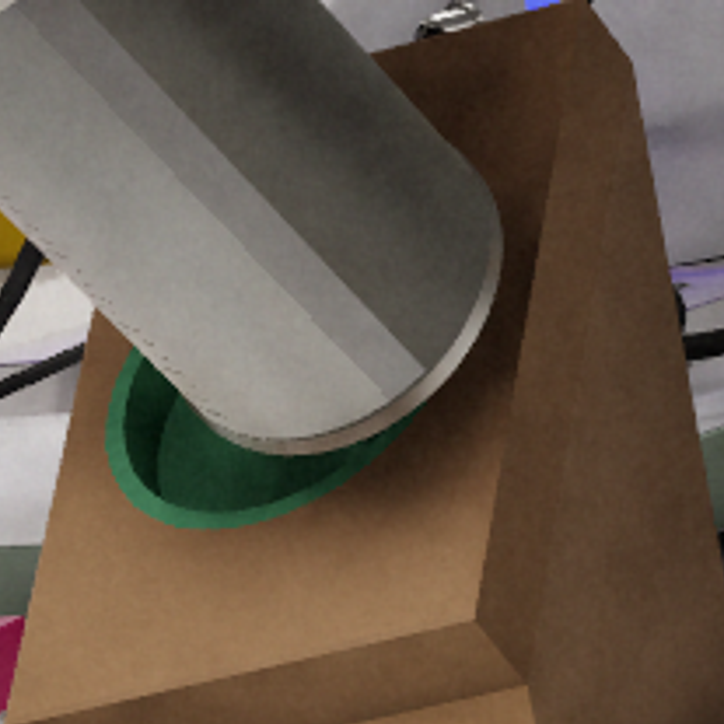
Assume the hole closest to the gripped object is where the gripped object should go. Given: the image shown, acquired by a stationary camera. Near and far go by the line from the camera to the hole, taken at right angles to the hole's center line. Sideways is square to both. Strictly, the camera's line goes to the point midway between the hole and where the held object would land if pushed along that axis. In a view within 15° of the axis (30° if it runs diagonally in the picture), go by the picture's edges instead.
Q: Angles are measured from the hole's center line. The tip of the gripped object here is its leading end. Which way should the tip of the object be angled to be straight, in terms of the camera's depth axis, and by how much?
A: Toward the camera, 9.8°
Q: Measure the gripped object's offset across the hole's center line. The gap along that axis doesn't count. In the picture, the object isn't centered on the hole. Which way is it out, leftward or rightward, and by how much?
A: Rightward, 15.3 mm
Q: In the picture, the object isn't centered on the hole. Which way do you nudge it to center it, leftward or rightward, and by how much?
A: Leftward, 15.3 mm
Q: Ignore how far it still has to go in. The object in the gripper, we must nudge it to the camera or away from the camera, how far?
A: Away from the camera, 14.5 mm.
